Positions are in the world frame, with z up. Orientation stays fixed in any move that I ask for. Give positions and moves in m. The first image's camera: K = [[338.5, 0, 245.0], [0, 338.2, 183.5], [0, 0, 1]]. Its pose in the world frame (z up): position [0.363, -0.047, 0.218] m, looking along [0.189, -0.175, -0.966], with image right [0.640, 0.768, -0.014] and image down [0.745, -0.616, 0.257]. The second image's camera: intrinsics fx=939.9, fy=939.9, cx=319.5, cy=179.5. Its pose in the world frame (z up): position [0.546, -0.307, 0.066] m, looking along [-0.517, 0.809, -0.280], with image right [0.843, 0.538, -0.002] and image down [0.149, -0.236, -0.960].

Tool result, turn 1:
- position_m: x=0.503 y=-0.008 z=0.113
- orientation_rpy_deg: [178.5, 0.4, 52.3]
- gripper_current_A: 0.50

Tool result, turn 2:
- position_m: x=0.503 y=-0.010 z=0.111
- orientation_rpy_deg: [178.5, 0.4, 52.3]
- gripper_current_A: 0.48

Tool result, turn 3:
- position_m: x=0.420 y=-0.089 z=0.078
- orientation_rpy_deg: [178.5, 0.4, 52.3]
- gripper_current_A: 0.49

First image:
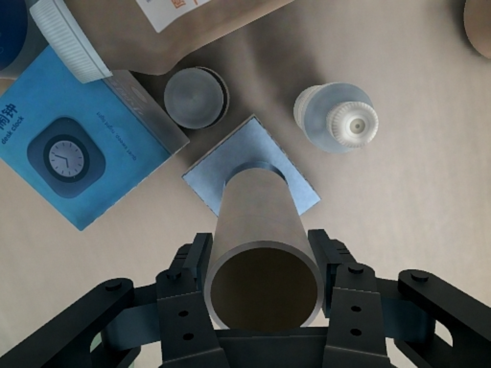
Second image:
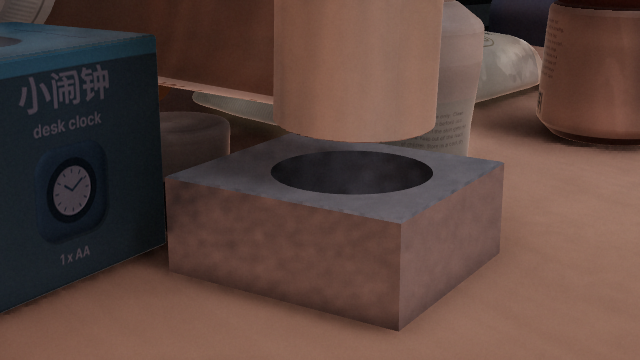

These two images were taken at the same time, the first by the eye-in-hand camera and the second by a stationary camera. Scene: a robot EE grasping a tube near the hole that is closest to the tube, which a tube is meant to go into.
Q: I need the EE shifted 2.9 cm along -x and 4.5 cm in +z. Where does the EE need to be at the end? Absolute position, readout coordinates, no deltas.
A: x=0.391 y=-0.089 z=0.123
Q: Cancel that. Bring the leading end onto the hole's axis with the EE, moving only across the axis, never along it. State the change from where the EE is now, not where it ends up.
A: x=-0.001 y=0.000 z=0.000
